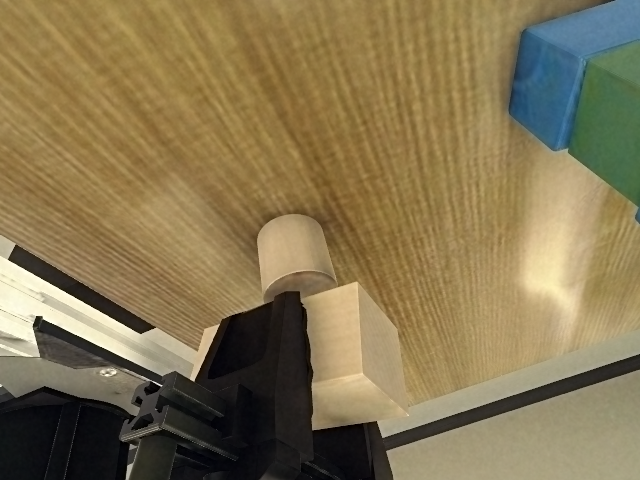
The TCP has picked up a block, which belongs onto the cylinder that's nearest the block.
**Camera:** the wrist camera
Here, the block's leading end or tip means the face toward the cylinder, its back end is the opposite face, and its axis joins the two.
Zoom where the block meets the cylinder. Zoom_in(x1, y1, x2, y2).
zoom_in(120, 160, 440, 480)
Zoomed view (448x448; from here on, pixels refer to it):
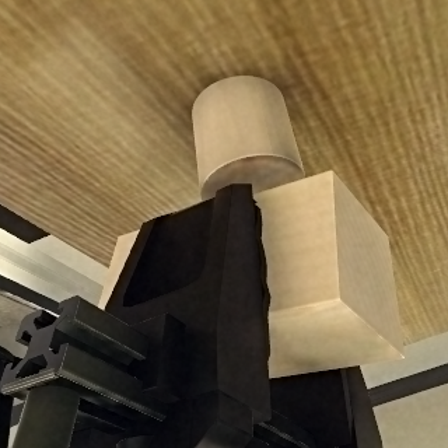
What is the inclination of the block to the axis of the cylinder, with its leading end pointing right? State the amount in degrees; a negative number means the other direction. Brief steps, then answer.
Leading end at (250, 235)
10 mm back along its center line: (246, 272)
If it were straight, that would be at (256, 272)
The difference has a component of 10.0 px left
At about 4.24 px/mm, that's 10.0 / 4.24 = 2.4 mm
Its back end leans asin(2.4 / 10) = 14° that way, so its leading end points right
Answer: 14
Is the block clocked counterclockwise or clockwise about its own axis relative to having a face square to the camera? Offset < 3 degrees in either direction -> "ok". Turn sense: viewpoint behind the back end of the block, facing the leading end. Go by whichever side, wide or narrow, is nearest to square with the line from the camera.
counterclockwise
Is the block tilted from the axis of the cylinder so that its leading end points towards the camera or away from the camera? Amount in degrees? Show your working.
Leading end at (250, 235)
10 mm back along its center line: (246, 272)
If it were straight, that would be at (256, 272)
The difference has a component of 0.7 px towards the camera
At about 1.96 px/mm, that's 0.7 / 1.96 = 0.4 mm
Its back end leans asin(0.4 / 10) = 2° that way, so its leading end points away from the camera
Answer: 2 degrees away
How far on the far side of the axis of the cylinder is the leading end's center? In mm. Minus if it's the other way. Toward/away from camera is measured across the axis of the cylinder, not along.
-0.8
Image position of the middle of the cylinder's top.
(254, 189)
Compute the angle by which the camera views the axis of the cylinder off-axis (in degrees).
55
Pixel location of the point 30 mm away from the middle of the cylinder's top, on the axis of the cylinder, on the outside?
(274, 295)
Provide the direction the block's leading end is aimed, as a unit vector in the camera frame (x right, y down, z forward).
[0.05, -0.71, 0.71]
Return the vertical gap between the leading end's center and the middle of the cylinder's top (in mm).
14.0
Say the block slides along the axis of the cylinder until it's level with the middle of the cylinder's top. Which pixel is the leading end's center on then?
(242, 190)
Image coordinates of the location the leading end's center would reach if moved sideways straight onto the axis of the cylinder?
(262, 234)
